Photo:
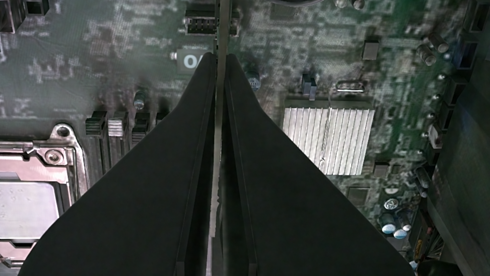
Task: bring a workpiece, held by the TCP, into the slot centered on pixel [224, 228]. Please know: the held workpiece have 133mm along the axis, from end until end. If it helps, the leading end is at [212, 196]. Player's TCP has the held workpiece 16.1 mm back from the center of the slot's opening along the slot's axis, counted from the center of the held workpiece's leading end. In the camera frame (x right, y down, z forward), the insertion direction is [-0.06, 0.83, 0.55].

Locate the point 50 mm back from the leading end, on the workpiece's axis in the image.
[217, 101]
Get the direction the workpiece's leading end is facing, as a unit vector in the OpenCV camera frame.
[-0.07, 0.60, 0.79]
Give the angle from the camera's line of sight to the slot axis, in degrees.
47°
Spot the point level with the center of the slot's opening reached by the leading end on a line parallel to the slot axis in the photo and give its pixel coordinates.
[211, 231]
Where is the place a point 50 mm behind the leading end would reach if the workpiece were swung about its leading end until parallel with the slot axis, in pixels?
[217, 65]
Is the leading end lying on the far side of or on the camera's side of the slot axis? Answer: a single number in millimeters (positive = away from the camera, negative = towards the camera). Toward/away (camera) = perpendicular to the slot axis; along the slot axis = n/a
-2
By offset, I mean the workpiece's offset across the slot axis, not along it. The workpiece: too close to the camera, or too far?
Too close
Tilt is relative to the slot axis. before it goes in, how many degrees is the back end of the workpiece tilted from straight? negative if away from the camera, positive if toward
+19°
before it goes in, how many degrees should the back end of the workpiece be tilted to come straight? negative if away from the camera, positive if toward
-19°
